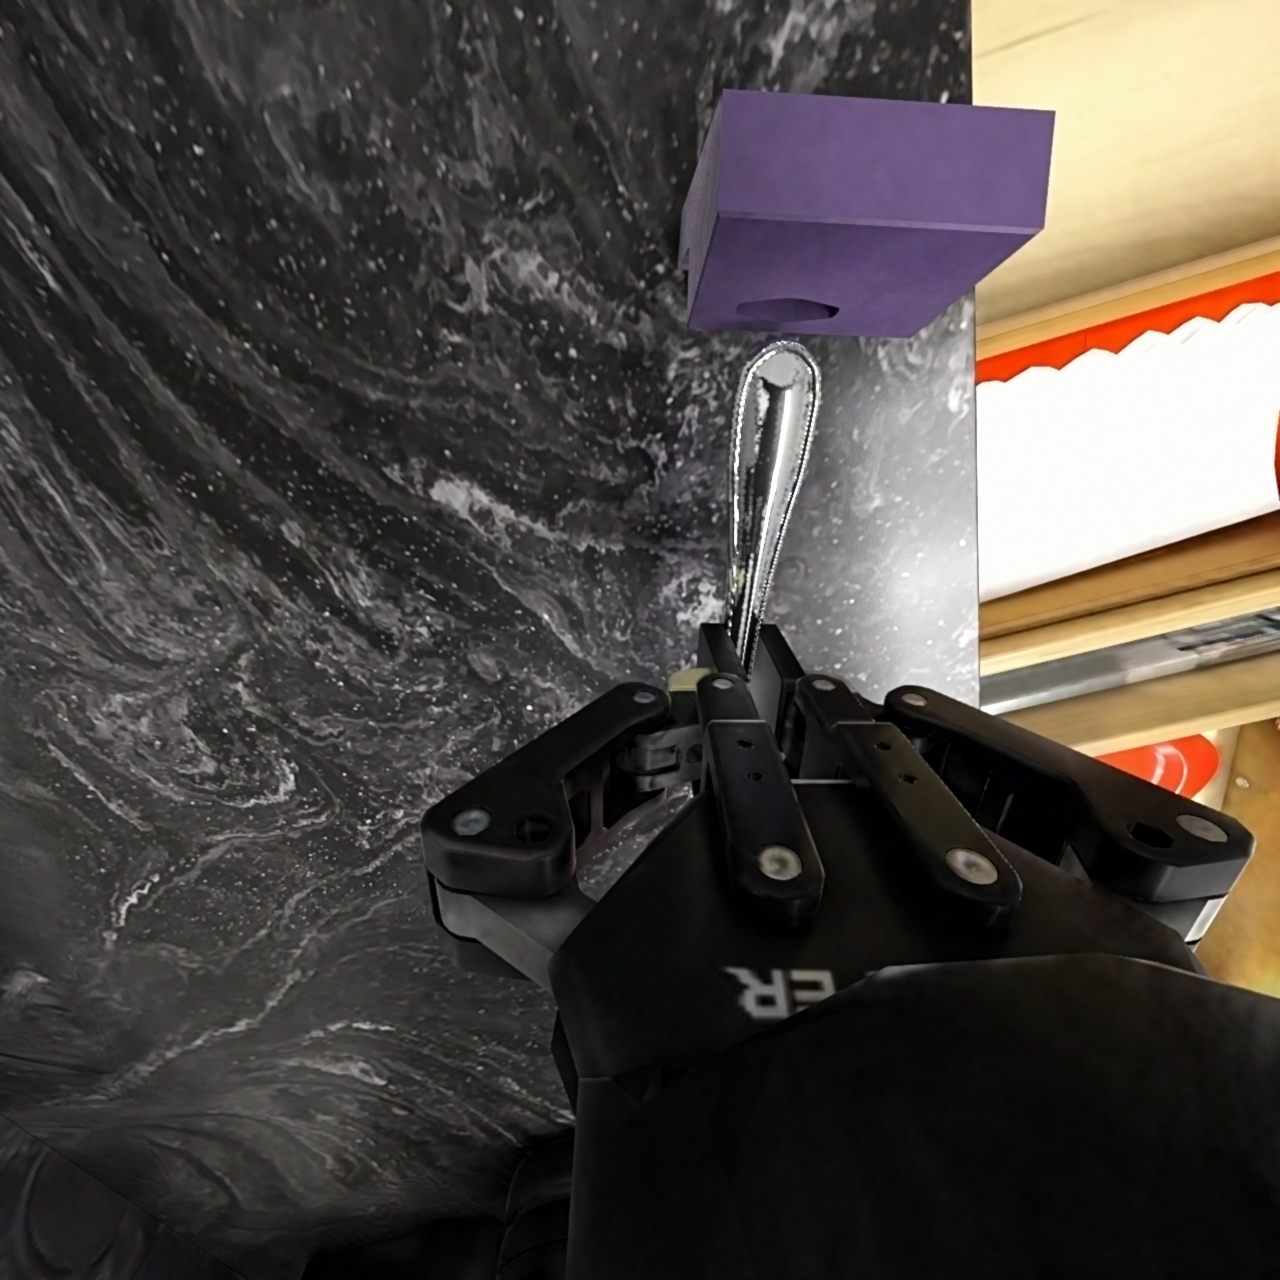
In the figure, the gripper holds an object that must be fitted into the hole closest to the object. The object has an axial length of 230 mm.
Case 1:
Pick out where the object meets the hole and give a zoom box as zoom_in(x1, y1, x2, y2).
zoom_in(580, 200, 990, 610)
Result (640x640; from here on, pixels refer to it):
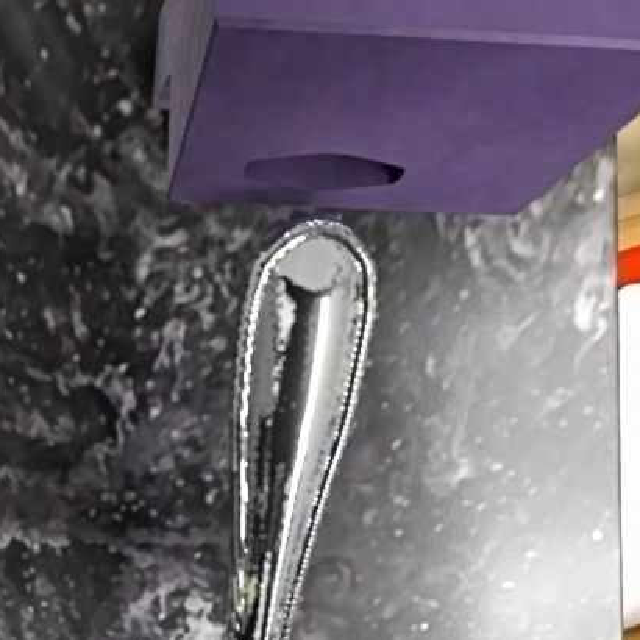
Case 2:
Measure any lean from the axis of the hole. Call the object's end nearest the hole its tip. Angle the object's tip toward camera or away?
away
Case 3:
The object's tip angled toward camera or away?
toward
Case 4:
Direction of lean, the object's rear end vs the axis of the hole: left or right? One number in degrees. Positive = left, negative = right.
5.5
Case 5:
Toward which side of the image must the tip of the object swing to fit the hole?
Left
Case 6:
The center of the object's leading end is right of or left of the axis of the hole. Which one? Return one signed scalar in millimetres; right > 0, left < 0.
0
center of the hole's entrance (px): [323, 172]
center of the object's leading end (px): [319, 215]
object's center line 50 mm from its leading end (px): [273, 547]
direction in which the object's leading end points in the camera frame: [0.02, -0.84, -0.54]
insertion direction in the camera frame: [0.03, -0.99, -0.11]
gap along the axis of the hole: 6 mm
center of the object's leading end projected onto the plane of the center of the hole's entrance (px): [322, 172]
